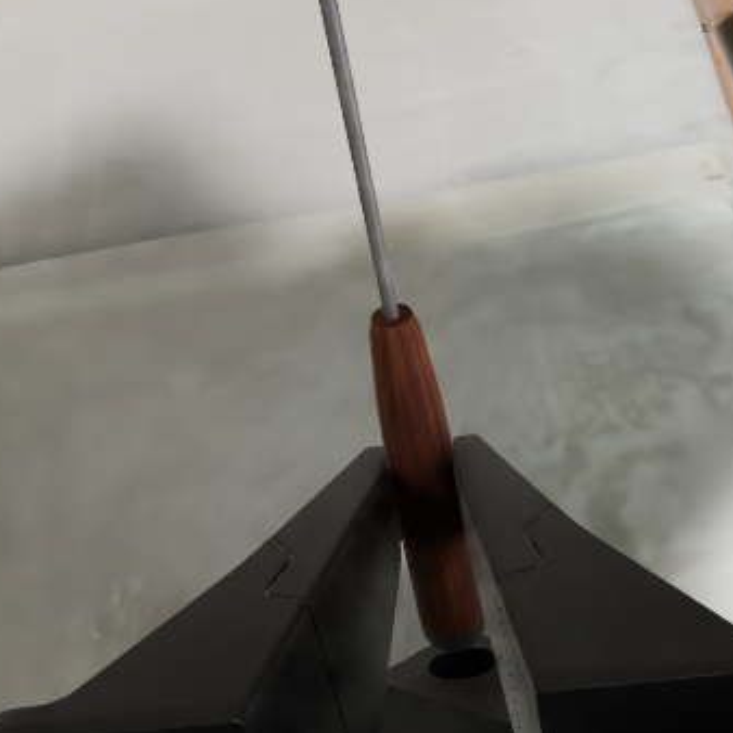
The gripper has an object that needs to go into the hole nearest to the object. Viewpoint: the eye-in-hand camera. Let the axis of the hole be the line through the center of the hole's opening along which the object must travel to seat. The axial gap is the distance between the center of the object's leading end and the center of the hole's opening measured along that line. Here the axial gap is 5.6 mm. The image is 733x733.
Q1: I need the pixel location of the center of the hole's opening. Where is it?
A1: (462, 662)
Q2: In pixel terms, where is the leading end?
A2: (455, 628)
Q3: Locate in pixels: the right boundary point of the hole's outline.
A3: (498, 657)
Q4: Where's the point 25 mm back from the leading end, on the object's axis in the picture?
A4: (436, 533)
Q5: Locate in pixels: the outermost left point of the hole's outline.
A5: (427, 668)
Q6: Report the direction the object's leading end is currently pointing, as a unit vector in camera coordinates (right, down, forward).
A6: [0.17, 0.85, 0.51]
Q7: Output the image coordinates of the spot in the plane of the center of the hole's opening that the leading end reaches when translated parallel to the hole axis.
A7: (460, 659)
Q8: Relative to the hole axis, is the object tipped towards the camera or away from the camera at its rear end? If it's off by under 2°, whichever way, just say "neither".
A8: Towards
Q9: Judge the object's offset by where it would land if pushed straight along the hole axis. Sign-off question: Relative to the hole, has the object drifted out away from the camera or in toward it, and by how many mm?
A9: Out away from the camera, 2 mm
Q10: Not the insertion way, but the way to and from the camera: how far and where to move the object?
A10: 2 mm closer to the camera
